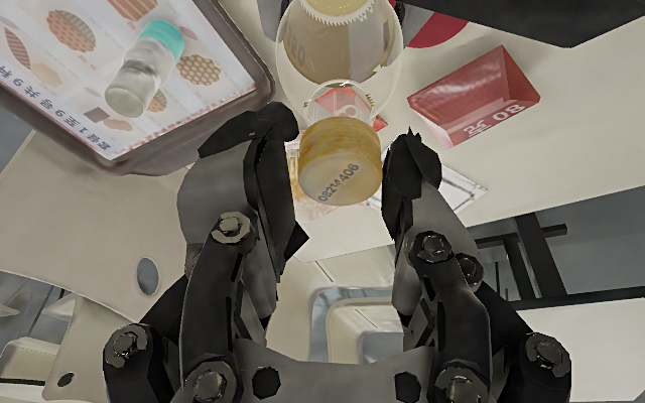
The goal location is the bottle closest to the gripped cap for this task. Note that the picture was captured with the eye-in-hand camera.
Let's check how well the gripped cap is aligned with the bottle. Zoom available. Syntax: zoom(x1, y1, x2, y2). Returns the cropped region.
zoom(270, 70, 400, 200)
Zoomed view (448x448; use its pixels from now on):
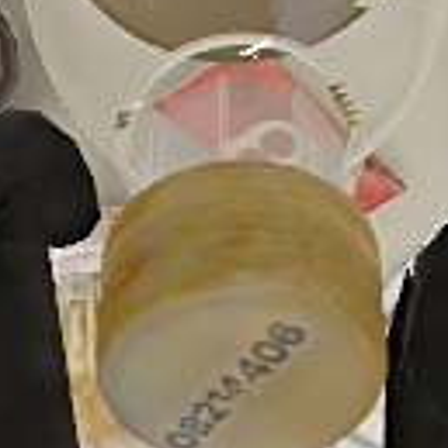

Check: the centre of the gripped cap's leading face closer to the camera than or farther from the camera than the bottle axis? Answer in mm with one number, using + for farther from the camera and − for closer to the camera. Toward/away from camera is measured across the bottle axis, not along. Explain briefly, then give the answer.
Leading end at (240, 265), bottle at (242, 233)
Gap along the axis ≈ 8.8 mm
Pushed straight on, it lands at (239, 210)
Its miss has a component of 23.0 px closer to the camera
Scale that way ≈ 6.9 px/mm
Offset = 23.0 / 6.9 = 3.3 mm
So: -3.3

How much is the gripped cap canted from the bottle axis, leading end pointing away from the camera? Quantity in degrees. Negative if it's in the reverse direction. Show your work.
Leading end at (240, 265)
10 mm back along its center line: (240, 334)
If it were straight, that would be at (240, 332)
The difference has a component of 2.1 px farther from the camera
At about 6.91 px/mm, that's 2.1 / 6.91 = 0.3 mm
Its rear end leans asin(0.3 / 10) = 2° that way, so its leading end points closer to the camera
So: -2
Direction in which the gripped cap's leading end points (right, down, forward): [0.03, -0.80, 0.60]
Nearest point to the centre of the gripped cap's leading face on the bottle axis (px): (242, 287)
